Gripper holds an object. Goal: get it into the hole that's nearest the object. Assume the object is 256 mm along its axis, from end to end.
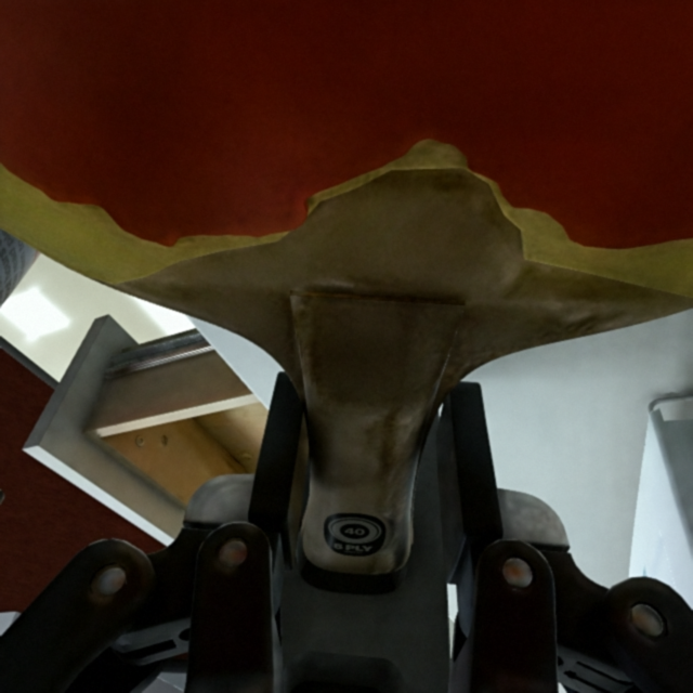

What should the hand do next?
Shift the object 4 mm closer to the camera. Then push it straight in.
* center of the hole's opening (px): (352, 548)
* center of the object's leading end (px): (356, 533)
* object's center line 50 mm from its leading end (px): (368, 448)
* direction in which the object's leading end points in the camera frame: [-0.04, 0.65, 0.75]
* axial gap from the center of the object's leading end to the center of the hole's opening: 2 mm
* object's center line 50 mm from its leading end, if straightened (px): (371, 443)
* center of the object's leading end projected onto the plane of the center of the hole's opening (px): (356, 536)
